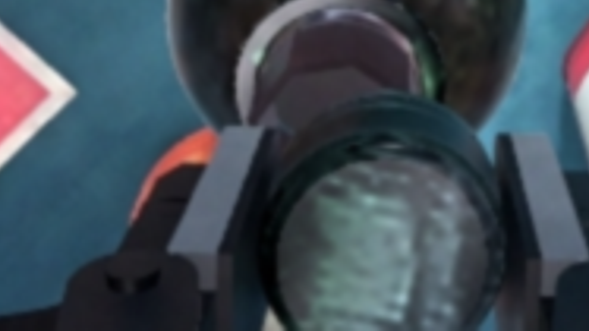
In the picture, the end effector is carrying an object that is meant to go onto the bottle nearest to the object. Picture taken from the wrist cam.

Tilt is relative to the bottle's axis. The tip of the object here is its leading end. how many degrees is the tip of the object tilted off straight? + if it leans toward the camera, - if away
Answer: -7°
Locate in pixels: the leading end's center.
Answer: [385, 197]
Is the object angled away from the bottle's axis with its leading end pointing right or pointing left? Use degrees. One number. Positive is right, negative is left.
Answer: 1
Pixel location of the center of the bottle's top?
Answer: [334, 138]
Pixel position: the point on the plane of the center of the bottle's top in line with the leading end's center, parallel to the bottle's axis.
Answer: [385, 167]
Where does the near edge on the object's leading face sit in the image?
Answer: [393, 88]
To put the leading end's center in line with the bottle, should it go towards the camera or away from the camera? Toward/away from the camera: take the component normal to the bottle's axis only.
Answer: Towards
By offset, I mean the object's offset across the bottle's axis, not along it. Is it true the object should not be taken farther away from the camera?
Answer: Yes
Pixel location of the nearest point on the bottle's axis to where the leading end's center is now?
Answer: [330, 166]
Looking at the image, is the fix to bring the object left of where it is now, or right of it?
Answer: The fix is to bring it left.
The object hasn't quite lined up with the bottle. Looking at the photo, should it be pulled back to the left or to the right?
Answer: It should be pulled back to the left.
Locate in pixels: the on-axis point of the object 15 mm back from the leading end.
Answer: [383, 246]
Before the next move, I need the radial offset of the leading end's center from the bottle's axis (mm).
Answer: 8.3 mm
